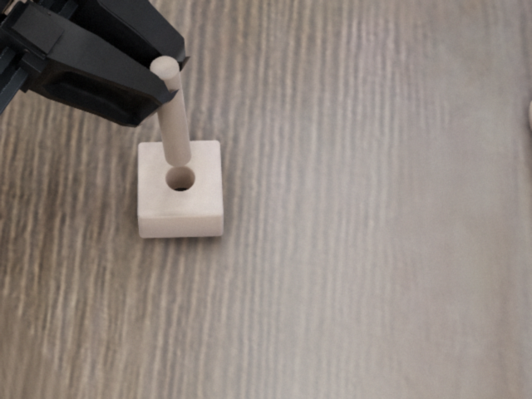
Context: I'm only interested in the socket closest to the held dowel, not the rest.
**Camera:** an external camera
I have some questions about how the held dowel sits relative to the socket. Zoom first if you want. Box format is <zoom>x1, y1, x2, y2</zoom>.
<zoom>120, 100, 260, 240</zoom>
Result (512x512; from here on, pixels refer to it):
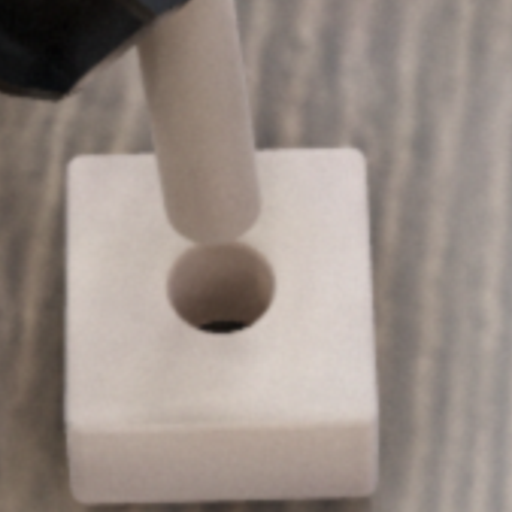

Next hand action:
Tilt the held dowel's top 3 deg right, pivoting on its leading end. Then guide it straight in.
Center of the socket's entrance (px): (221, 284)
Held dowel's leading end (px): (213, 204)
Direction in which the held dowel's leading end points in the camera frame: [0.02, 0.52, 0.85]
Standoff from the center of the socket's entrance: 14.6 mm
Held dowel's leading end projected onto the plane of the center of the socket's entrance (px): (216, 286)
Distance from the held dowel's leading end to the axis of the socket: 0.5 mm
